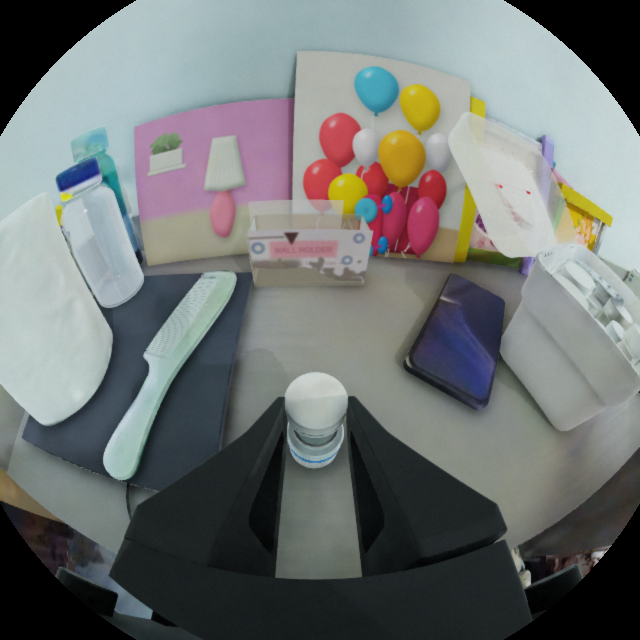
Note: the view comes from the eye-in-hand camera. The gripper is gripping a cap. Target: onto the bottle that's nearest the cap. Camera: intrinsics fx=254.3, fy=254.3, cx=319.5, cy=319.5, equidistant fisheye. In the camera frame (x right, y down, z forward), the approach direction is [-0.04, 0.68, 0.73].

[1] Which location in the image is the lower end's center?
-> (315, 409)
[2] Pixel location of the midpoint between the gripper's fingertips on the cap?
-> (316, 407)
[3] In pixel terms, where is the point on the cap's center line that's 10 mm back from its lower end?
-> (316, 401)
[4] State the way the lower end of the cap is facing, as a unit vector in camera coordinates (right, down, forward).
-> [-0.04, 0.66, 0.75]
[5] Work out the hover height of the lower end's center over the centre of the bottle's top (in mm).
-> 7 mm
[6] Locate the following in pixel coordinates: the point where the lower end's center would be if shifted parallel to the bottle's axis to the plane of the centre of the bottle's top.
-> (315, 414)
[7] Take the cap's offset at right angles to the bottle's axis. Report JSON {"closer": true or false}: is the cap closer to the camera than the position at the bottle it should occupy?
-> {"closer": false}
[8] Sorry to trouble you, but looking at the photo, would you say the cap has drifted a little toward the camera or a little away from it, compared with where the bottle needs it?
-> away
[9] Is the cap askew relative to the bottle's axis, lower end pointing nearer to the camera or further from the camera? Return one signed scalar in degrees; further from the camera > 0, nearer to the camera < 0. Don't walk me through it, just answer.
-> 2
